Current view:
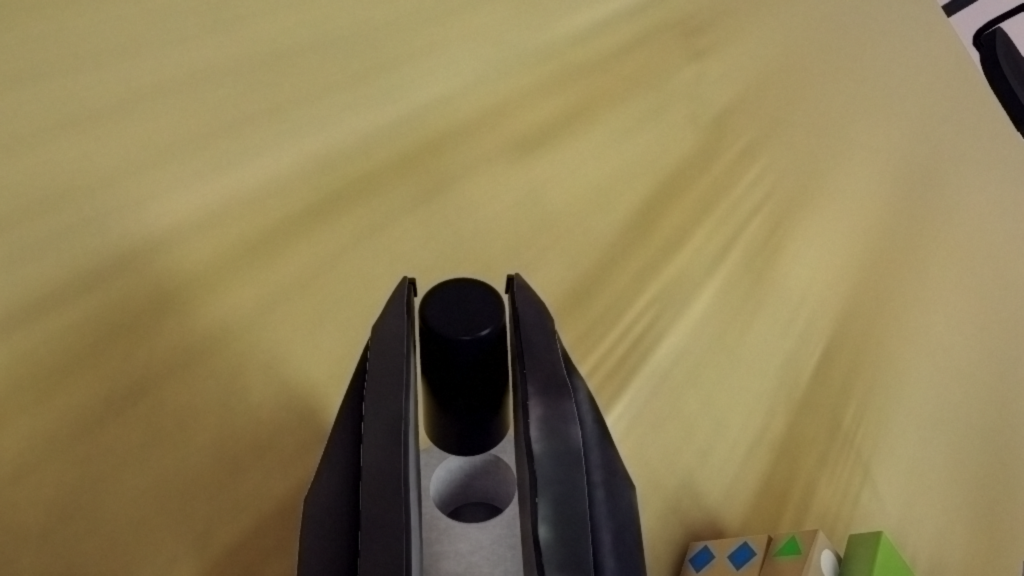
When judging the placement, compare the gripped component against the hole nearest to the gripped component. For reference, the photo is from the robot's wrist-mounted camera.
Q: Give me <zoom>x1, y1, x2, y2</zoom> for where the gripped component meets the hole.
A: <zoom>320, 196, 700, 576</zoom>
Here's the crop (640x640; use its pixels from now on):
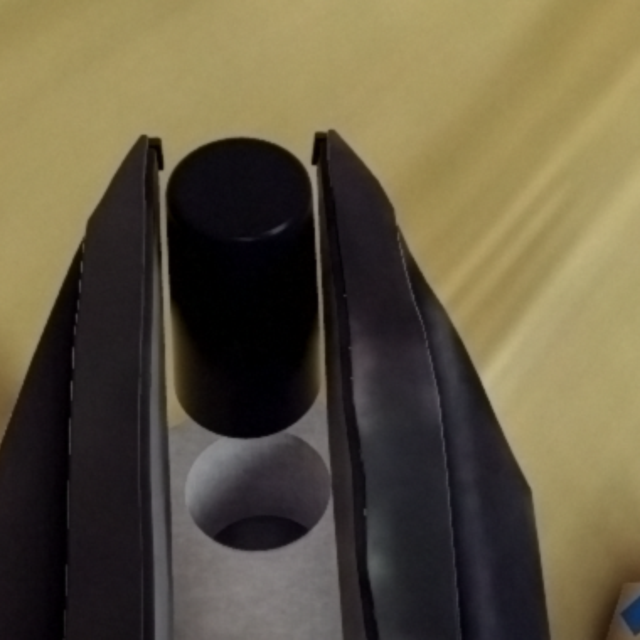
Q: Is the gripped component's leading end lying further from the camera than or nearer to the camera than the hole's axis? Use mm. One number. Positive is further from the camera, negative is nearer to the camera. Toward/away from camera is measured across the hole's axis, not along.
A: +0.2
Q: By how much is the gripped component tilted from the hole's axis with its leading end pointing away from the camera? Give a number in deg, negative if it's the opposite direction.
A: +6
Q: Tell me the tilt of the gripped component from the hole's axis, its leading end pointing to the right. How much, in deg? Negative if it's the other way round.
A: -1
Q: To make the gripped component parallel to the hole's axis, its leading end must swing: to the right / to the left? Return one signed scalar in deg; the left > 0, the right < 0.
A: -1
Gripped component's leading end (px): (247, 376)
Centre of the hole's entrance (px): (258, 487)
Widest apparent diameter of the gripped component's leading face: 149 px
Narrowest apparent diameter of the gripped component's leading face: 122 px
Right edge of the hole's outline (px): (330, 481)
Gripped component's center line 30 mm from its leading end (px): (238, 187)
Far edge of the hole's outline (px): (254, 428)
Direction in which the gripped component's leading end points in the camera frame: [-0.02, 0.71, 0.70]
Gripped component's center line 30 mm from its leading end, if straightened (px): (234, 165)
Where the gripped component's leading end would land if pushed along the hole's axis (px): (255, 485)
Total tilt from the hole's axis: 6°
